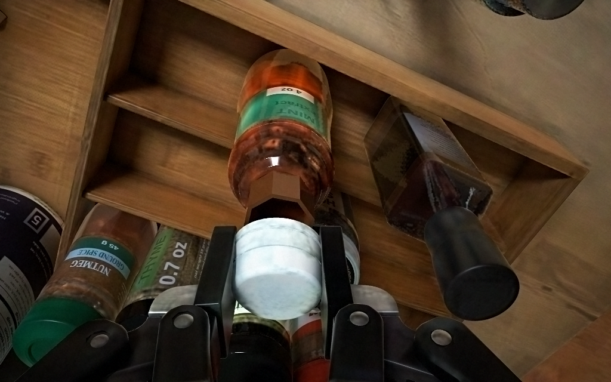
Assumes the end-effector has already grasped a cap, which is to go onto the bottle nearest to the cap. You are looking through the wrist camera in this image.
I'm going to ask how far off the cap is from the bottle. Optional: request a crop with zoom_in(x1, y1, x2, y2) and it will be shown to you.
zoom_in(180, 130, 380, 330)
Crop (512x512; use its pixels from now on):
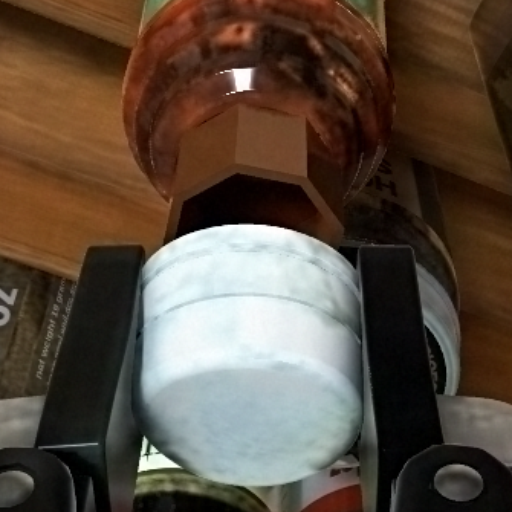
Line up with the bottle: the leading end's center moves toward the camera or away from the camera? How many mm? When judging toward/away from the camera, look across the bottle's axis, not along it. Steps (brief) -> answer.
Leading end at (251, 298), bottle at (252, 241)
Gap along the axis ≈ 6.9 mm
Pushed straight on, it lands at (252, 266)
Its miss has a component of 24.9 px away from the camera
Scale that way ≈ 6.17 px/mm
Offset = 24.9 / 6.17 = 4.0 mm
Final answer: Toward, 4.0 mm
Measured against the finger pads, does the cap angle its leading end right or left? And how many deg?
0°
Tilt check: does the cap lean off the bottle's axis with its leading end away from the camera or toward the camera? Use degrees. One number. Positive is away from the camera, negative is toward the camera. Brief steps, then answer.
If it were straight, the cap would be seen about 37° from end-on
It's seen about 50° from end-on
Its back end leans 50 - 37 = 13° away from the camera, so its leading end points toward the camera
Final answer: -13
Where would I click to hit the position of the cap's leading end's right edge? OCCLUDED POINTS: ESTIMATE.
(366, 302)
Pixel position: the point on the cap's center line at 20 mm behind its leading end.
(246, 431)
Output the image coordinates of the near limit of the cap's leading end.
(255, 218)
